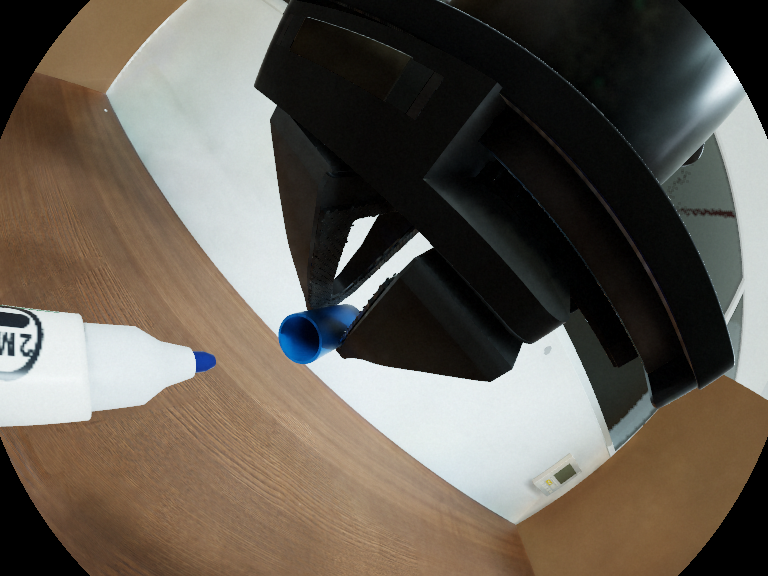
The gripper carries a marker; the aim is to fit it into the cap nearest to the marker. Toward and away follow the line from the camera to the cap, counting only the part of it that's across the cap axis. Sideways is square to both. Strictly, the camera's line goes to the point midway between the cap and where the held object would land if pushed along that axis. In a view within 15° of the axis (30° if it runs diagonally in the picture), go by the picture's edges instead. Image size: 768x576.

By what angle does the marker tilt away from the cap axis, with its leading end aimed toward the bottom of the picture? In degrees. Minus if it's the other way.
10

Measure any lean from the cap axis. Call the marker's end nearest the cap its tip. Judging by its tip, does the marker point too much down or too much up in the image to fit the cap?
down

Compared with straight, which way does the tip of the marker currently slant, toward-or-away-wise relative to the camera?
Toward the camera

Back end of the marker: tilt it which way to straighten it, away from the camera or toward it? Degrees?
Toward the camera, 4°

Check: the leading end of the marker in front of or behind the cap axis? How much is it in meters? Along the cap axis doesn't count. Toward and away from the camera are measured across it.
behind, 0.0003 m
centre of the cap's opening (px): (299, 339)
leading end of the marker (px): (215, 360)
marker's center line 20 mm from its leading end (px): (122, 365)
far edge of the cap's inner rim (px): (281, 345)
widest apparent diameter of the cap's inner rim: 46 px
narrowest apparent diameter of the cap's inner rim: 38 px
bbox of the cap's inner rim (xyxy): [280, 316, 319, 361]
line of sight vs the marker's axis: 56°
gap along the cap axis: 0.0320 m
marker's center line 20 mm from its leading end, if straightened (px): (129, 386)
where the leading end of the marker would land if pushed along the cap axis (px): (296, 334)
